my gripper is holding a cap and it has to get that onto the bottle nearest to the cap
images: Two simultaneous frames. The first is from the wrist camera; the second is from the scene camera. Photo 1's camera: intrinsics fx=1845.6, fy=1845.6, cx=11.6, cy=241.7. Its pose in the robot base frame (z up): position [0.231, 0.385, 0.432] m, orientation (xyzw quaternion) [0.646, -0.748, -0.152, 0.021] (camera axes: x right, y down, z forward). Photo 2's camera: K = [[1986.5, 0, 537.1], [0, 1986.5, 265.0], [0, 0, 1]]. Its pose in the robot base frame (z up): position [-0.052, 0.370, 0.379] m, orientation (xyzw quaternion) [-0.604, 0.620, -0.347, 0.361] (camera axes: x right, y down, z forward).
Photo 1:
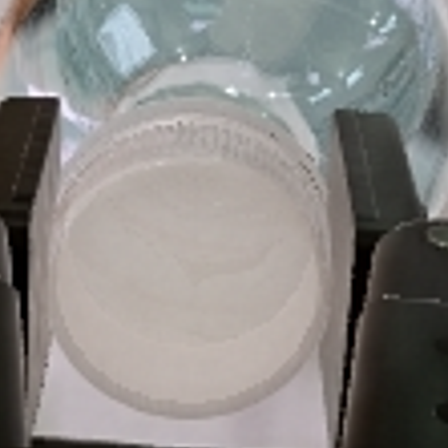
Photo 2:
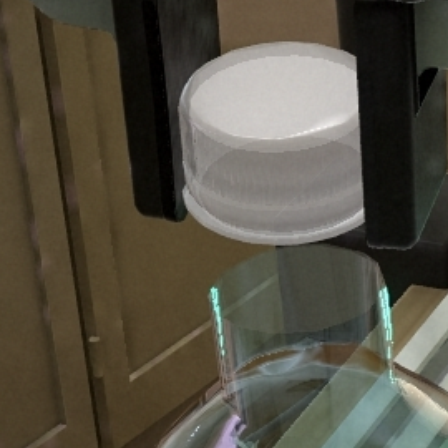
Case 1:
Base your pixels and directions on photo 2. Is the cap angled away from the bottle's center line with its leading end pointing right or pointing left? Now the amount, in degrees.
Left, 1 degree

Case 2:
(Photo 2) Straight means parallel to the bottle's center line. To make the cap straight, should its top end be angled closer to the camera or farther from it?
It should be angled farther from the camera.
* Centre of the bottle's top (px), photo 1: x=198, y=196
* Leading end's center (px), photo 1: x=189, y=235
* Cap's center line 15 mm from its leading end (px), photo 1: x=185, y=294
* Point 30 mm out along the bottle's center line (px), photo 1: x=176, y=272
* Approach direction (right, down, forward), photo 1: [0.16, -0.25, 0.95]
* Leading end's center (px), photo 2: x=288, y=183
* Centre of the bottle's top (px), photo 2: x=298, y=286
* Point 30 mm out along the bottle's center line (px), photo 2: x=277, y=90
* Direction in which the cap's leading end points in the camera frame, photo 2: [0.00, 0.80, 0.60]
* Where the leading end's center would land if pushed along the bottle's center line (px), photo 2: x=299, y=287
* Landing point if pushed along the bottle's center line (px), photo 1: x=200, y=196
